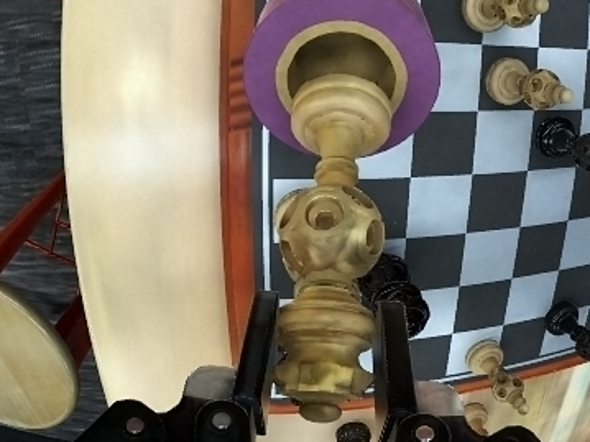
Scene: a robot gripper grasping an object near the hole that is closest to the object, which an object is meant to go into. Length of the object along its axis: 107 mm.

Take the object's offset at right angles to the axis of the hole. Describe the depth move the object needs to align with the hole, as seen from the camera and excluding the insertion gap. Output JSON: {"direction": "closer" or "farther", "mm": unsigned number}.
{"direction": "closer", "mm": 5.5}
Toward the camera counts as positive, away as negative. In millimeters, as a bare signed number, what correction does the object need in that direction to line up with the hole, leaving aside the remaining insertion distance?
5.5
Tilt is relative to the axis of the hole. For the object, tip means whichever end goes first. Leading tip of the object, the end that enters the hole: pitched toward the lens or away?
Toward the lens
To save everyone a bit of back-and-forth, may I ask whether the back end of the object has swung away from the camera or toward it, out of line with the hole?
Away
